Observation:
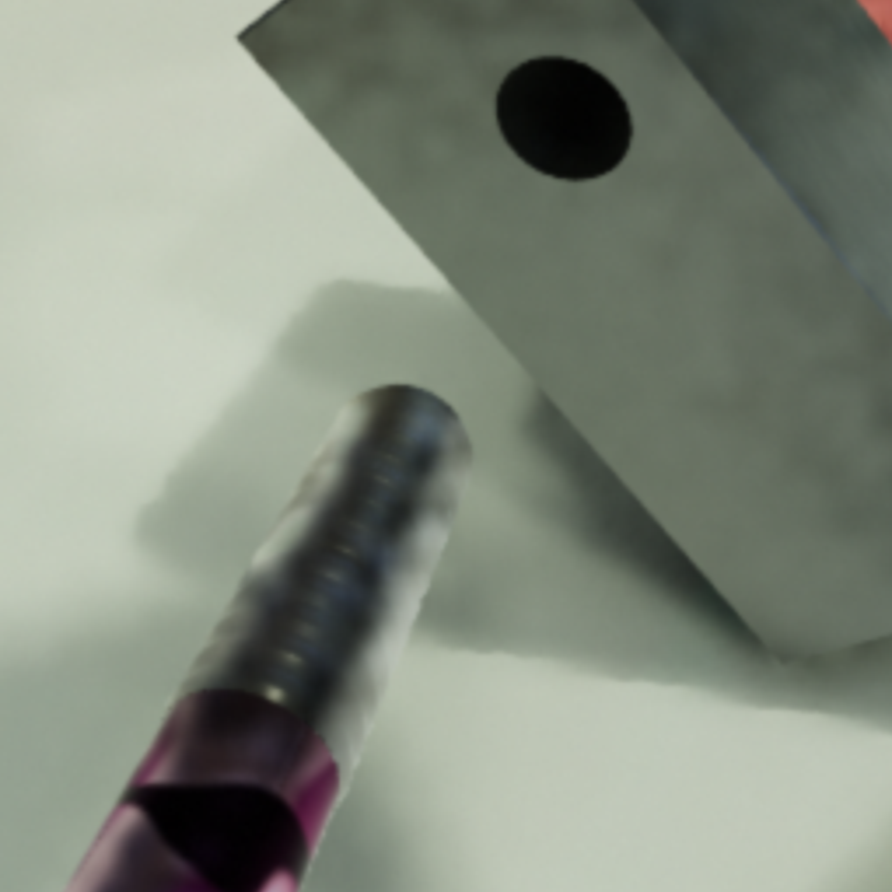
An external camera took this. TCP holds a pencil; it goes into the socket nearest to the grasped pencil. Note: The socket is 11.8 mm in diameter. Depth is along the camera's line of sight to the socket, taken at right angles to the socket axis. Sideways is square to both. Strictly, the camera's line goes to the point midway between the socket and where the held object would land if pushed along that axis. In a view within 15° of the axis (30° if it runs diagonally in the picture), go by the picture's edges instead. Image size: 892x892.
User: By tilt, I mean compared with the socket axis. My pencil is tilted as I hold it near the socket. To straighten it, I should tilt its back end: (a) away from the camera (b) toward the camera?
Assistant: a
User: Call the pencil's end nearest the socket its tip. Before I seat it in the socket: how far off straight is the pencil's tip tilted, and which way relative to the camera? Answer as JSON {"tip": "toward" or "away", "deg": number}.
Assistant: {"tip": "away", "deg": 8}
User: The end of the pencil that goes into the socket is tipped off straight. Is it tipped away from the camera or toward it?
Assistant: away
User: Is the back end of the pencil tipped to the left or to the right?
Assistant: right
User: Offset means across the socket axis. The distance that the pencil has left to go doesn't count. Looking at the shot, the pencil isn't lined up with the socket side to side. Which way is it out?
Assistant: Right
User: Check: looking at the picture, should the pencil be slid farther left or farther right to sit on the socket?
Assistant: Farther left
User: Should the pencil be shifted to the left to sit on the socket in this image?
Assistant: Yes
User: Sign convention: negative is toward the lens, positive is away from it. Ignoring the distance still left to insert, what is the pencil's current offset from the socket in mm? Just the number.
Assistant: 1.0
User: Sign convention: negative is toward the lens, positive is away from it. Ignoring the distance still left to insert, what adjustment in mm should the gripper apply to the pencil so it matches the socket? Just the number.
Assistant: -1.0
